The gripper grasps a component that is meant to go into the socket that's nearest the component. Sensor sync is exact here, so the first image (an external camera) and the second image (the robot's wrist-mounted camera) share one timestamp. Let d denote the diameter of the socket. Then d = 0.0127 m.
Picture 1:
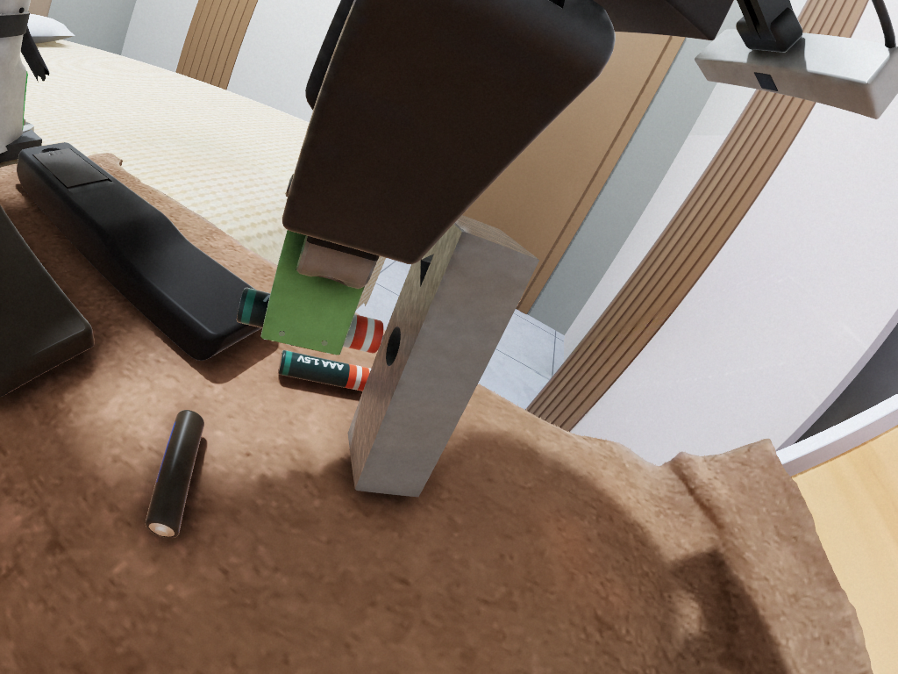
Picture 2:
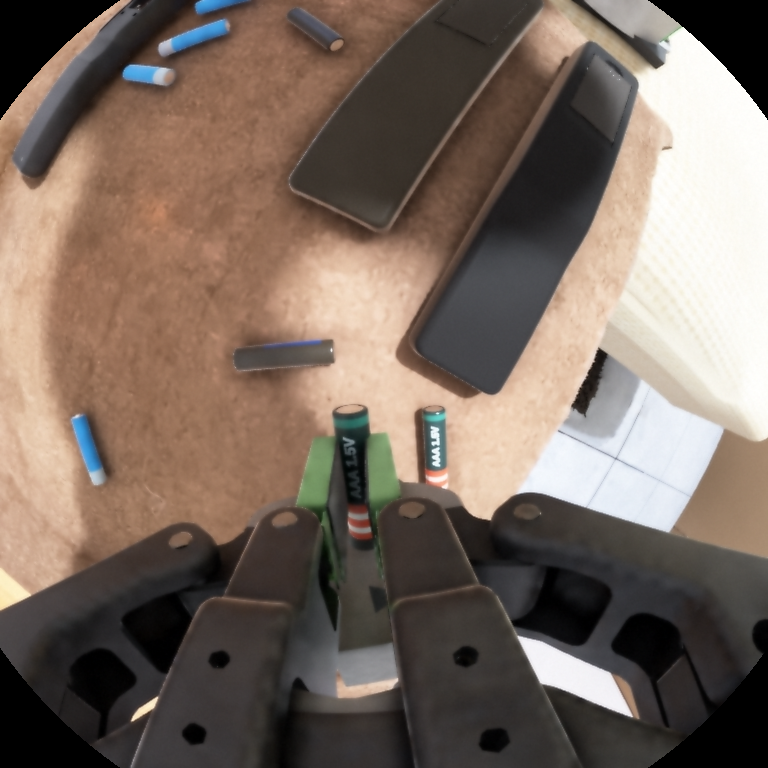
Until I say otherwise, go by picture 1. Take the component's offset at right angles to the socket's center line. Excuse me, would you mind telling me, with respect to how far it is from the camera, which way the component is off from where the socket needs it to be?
Too near the camera
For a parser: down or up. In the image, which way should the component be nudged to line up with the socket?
down
